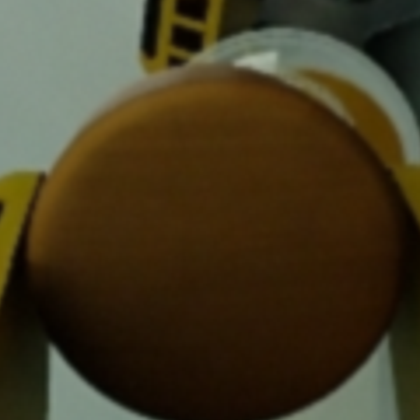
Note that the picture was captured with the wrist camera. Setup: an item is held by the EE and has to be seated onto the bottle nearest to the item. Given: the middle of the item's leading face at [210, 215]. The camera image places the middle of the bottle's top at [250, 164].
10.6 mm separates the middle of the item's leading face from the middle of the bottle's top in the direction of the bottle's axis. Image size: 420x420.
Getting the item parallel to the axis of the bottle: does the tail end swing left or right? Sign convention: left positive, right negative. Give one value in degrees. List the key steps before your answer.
Leading end at [210, 215]
20 mm back along its center line: [218, 257]
If it were straight, that would be at [178, 218]
The difference has a component of 37.6 px right
At about 7.39 px/mm, that's 37.6 / 7.39 = 5.1 mm
Its tail end leans asin(5.1 / 20) = 15° that way, so its leading end points left
=> +15

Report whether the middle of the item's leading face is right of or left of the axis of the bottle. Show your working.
Leading end at [210, 215], bottle at [250, 164]
Gap along the axis ≈ 10.6 mm
Pushed straight on, it lands at [223, 213]
Its miss has a component of 27.4 px left
Scale that way ≈ 5.73 px/mm
Offset = 27.4 / 5.73 = 4.8 mm
=> left

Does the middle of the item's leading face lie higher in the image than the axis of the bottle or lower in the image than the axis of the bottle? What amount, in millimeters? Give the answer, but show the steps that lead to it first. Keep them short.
Leading end at [210, 215], bottle at [250, 164]
Gap along the axis ≈ 10.6 mm
Pushed straight on, it lands at [223, 213]
Its miss has a component of 48.5 px down in the image
Scale that way ≈ 5.7 px/mm
Offset = 48.5 / 5.7 = 8.5 mm
=> lower, 8.5 mm

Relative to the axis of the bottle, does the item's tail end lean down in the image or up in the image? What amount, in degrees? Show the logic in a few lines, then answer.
Leading end at [210, 215]
20 mm back along its center line: [218, 257]
If it were straight, that would be at [178, 218]
The difference has a component of 37.8 px down in the image
At about 7.34 px/mm, that's 37.8 / 7.34 = 5.1 mm
Its tail end leans asin(5.1 / 20) = 15° that way, so its leading end points up in the image
=> down, 15°
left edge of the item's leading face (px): [55, 219]
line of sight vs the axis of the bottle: 9°
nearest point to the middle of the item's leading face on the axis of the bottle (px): [240, 162]
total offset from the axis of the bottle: 9.8 mm
